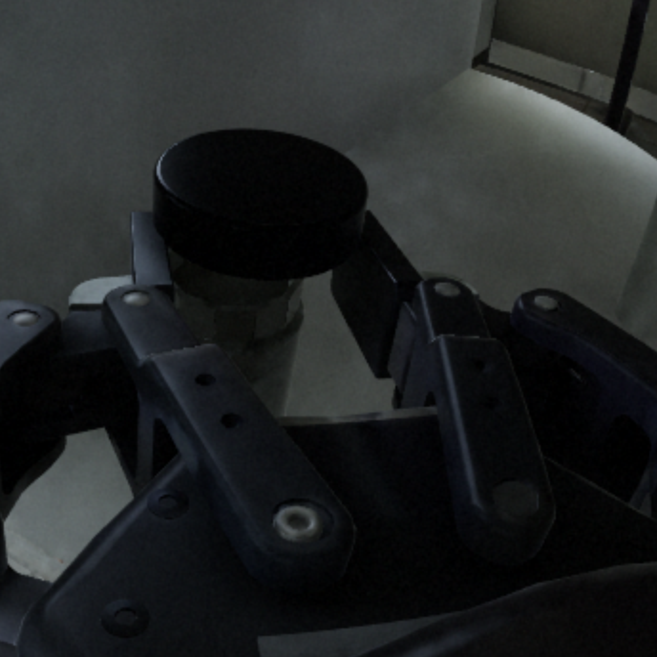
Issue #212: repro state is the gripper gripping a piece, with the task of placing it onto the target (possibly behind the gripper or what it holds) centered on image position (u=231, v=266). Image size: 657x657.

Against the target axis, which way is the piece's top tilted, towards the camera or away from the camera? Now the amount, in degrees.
1° away
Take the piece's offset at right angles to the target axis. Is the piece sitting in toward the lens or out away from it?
in
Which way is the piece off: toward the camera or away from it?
Toward the camera, 28 mm.
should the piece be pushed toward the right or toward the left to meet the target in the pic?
toward the left
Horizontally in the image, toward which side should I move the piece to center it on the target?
The left.
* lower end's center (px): (257, 220)
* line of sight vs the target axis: 55°
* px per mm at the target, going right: 3.7
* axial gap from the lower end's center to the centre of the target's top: 32 mm
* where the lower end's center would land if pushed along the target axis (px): (243, 334)
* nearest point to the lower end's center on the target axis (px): (241, 160)
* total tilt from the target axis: 1°
